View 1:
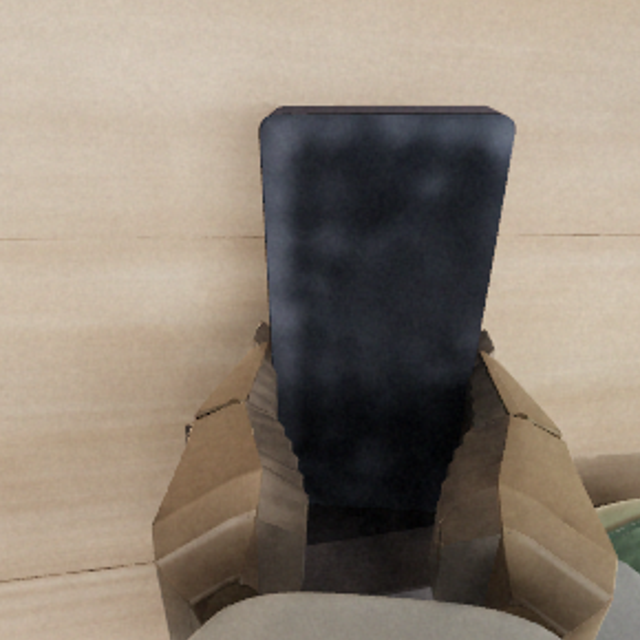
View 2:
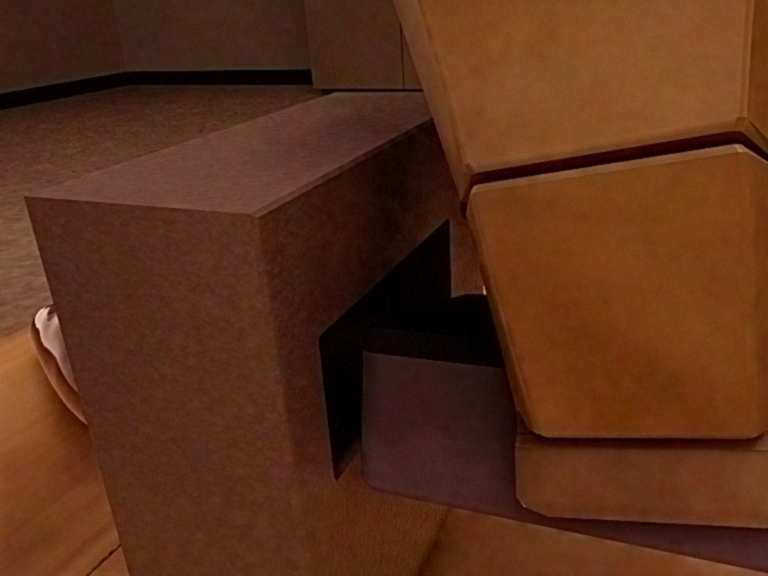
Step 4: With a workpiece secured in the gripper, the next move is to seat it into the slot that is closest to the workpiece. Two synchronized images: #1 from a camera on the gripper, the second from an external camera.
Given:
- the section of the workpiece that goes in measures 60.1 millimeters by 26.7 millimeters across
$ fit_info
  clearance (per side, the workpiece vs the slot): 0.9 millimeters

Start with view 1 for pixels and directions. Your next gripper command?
Tilt the workpiece's tail end 3° away from the camera, pivoting on its leading end. Twist it 18° counterclockwise, as seen from its tail end. Shift the workpiece 7.8 mm towards the camera. Then slide it straight in.
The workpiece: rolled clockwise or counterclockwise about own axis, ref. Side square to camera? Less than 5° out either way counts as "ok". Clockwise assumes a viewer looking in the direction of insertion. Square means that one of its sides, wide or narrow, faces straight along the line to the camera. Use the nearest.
ok
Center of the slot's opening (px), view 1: (362, 507)
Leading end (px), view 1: (363, 483)
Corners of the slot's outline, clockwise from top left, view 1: (269, 493), (426, 472), (460, 521), (285, 549)
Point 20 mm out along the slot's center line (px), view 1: (365, 460)
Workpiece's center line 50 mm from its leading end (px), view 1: (369, 363)
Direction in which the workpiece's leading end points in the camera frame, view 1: [0.00, 0.90, 0.43]
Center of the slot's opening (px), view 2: (400, 331)
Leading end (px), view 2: (416, 372)
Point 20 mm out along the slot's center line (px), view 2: (497, 345)
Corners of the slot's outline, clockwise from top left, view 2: (318, 337), (449, 217), (452, 327), (334, 483)
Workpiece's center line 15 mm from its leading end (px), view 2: (490, 381)
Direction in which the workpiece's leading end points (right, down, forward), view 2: [-0.92, -0.06, 0.39]
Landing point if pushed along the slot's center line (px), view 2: (397, 369)
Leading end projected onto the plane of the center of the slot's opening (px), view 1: (362, 493)
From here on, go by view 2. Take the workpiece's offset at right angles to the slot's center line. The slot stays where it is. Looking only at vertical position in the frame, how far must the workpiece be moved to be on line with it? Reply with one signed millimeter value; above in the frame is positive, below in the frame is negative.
+7.6 mm
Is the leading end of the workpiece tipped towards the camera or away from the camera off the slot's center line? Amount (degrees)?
0°
